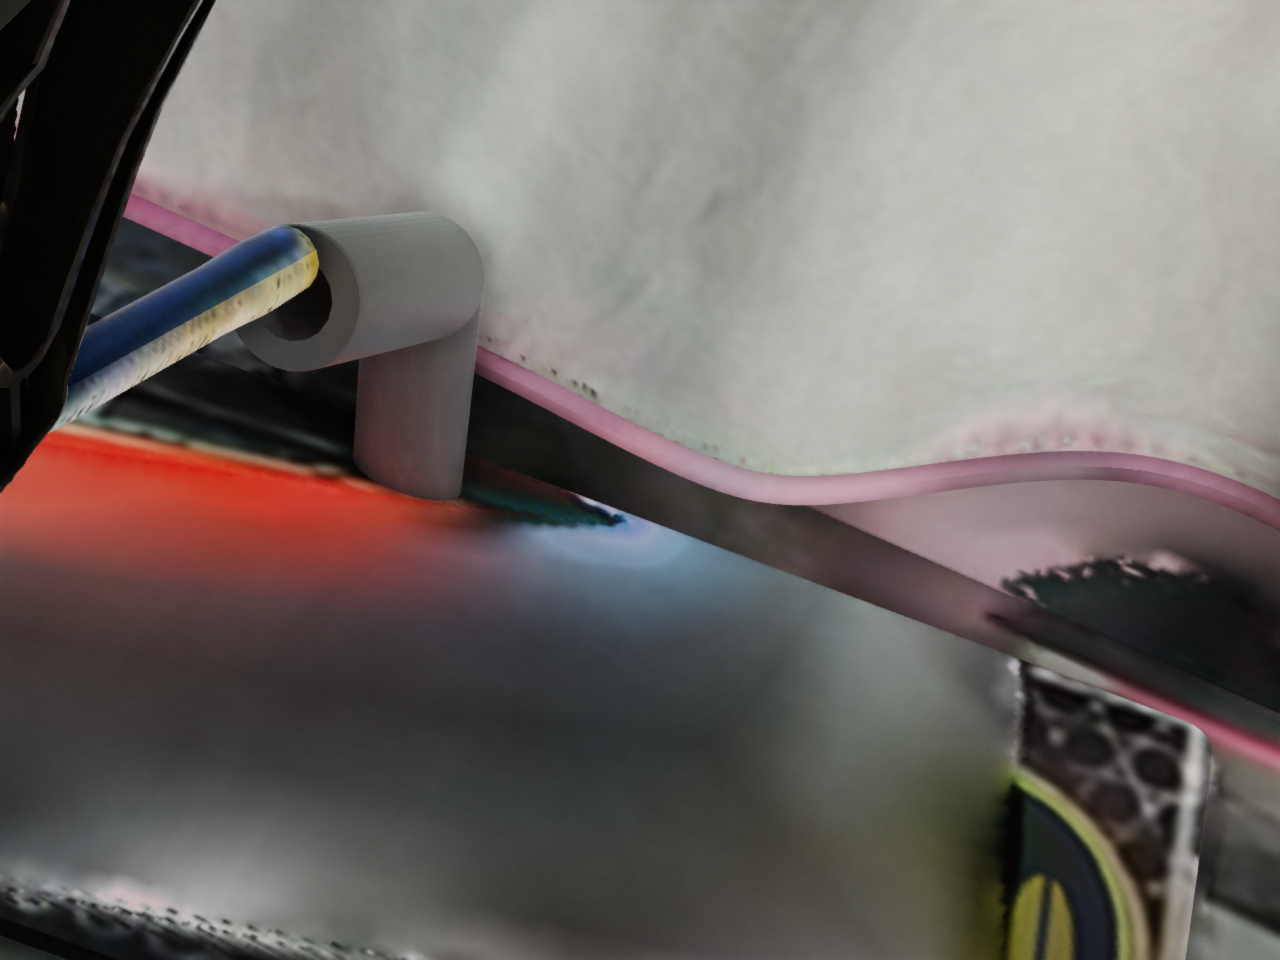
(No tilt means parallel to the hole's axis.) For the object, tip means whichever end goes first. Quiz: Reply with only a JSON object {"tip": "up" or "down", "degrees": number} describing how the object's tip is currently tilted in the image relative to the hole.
{"tip": "up", "degrees": 11}
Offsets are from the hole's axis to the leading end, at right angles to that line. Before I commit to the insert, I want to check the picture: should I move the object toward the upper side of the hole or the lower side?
Move it toward the lower side in the picture.
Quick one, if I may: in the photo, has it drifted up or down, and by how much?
Up, 4.5 mm
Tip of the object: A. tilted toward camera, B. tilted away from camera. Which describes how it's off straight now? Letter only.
A
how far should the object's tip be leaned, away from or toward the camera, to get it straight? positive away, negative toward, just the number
+3°
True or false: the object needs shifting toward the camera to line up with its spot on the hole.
False
